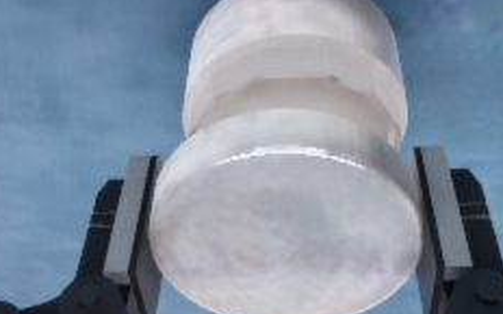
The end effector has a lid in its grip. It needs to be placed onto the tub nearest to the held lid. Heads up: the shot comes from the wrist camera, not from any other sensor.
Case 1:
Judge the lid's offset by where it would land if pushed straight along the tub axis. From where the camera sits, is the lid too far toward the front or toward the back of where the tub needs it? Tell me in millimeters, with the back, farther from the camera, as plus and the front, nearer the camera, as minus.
-3.2 mm
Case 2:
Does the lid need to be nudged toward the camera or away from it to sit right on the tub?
Away from it
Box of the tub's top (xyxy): [188, 71, 401, 219]
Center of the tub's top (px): [294, 152]
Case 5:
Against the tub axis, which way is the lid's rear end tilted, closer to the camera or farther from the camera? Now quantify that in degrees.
Closer, 3 deg
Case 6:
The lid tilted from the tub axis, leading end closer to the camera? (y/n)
No
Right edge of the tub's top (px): [403, 151]
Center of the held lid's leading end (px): [284, 206]
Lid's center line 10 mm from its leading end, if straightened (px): [284, 242]
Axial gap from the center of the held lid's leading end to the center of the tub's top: 20.0 mm
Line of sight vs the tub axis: 46 deg
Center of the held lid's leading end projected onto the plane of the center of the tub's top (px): [284, 143]
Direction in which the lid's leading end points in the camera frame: [0.07, -0.70, 0.71]
